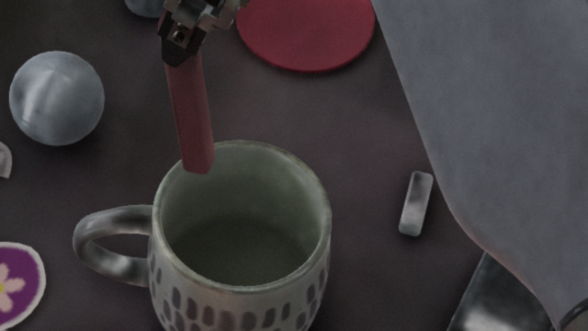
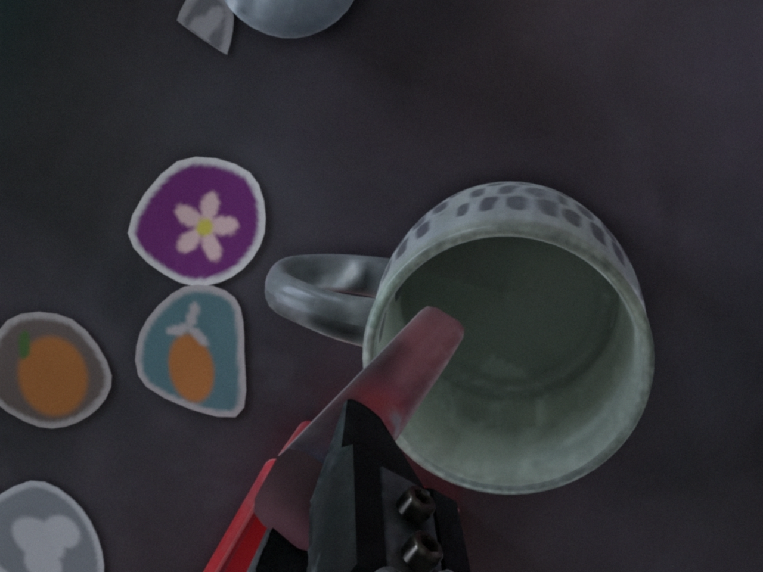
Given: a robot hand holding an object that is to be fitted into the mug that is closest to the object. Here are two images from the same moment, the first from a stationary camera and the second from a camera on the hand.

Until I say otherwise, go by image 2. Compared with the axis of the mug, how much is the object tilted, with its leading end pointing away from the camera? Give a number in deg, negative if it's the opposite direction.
3
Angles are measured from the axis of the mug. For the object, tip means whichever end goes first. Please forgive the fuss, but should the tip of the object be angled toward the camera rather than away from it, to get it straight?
Yes
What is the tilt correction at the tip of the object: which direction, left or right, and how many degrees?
Left, 7°
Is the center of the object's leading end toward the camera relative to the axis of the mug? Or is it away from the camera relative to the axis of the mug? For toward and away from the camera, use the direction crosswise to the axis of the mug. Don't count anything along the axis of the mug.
toward
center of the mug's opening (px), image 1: [242, 213]
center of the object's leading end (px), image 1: [199, 160]
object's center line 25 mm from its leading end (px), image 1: [194, 131]
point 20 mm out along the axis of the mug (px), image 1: [244, 193]
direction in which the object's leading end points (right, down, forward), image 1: [0.05, 0.58, 0.81]
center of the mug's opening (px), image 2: [504, 365]
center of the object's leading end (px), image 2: [433, 337]
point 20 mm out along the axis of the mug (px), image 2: [503, 388]
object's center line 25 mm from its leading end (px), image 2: [415, 360]
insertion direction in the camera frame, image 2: [0.15, -0.27, 0.95]
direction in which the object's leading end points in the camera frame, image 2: [0.26, -0.19, 0.95]
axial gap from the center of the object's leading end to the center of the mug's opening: 28.5 mm
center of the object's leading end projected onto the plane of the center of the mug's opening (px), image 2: [441, 309]
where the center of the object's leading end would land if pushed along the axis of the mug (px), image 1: [197, 189]
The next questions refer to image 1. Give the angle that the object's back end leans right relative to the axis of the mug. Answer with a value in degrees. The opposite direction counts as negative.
-7
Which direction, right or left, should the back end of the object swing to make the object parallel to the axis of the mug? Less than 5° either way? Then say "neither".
right
